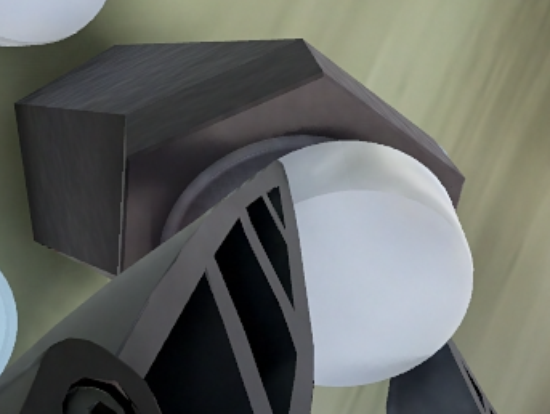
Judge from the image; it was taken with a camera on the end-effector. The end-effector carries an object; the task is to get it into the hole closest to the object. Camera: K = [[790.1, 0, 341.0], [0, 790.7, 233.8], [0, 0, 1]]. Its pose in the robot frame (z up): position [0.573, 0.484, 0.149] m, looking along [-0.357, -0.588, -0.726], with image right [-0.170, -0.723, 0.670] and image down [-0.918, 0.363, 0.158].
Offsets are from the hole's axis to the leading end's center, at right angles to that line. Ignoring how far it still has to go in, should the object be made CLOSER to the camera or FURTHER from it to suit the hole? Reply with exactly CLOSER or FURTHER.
FURTHER
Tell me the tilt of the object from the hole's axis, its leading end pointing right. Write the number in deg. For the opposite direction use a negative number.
8
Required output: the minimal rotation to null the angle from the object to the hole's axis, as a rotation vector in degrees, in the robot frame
[8, 2, 0]
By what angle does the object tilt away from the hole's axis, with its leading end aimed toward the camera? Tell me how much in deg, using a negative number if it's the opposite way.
0
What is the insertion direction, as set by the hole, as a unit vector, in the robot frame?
[0.21, -0.51, -0.84]
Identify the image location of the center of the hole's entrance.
(292, 256)
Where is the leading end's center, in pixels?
(341, 243)
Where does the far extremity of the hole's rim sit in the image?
(327, 341)
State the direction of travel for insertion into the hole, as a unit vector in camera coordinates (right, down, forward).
[-0.23, -0.50, 0.83]
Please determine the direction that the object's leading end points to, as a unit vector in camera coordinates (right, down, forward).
[-0.10, -0.56, 0.82]
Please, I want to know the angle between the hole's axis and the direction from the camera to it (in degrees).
34°
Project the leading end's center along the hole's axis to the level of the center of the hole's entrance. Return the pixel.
(334, 227)
